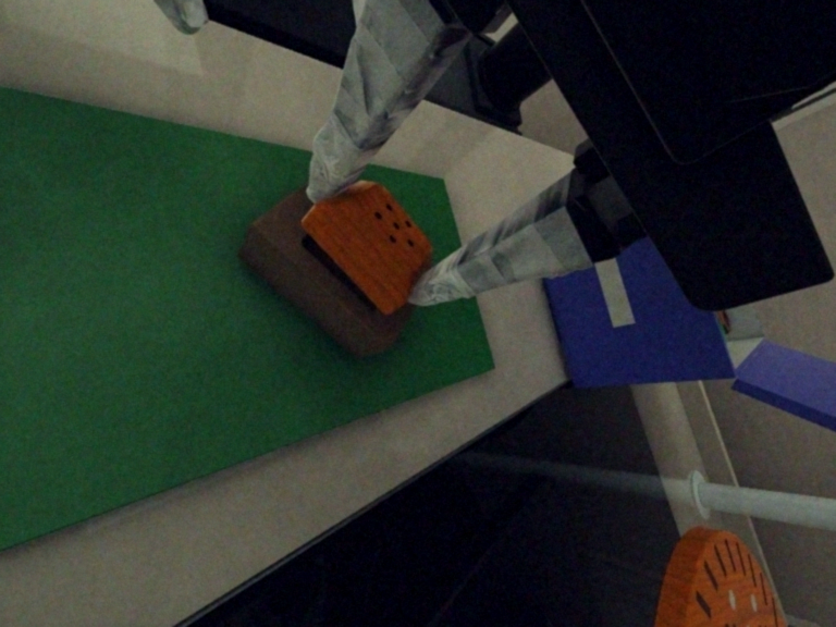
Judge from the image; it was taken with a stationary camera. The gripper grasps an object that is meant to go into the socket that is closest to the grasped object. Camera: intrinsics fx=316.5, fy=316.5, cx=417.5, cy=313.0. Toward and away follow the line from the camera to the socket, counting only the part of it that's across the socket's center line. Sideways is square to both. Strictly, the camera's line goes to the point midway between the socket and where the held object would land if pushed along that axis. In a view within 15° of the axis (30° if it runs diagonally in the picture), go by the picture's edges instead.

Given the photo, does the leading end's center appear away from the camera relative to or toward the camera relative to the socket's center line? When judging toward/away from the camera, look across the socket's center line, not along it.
toward
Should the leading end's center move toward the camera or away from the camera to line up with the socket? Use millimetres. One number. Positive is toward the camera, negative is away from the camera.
-11
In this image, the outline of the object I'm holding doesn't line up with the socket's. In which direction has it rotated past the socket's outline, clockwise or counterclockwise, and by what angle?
Clockwise, 5.0°.
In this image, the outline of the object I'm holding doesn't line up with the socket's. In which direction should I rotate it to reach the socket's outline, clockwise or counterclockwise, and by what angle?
Counterclockwise, 5.0°.
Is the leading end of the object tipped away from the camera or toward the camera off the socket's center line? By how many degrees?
toward, 15.0°
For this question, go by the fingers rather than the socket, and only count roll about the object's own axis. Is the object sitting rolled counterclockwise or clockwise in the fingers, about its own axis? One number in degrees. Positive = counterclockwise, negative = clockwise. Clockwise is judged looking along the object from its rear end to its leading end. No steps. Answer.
-1.5
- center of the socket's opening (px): x=363, y=255
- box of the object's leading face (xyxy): [297, 197, 415, 317]
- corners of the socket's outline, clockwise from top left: x=298, y=241, x=349, y=196, x=414, y=265, x=378, y=316
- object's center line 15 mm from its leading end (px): x=389, y=232
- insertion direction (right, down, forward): [-0.59, 0.24, 0.77]
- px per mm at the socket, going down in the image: 2.3
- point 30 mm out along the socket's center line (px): x=400, y=224
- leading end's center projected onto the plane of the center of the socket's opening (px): x=348, y=267
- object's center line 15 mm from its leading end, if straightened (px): x=384, y=237
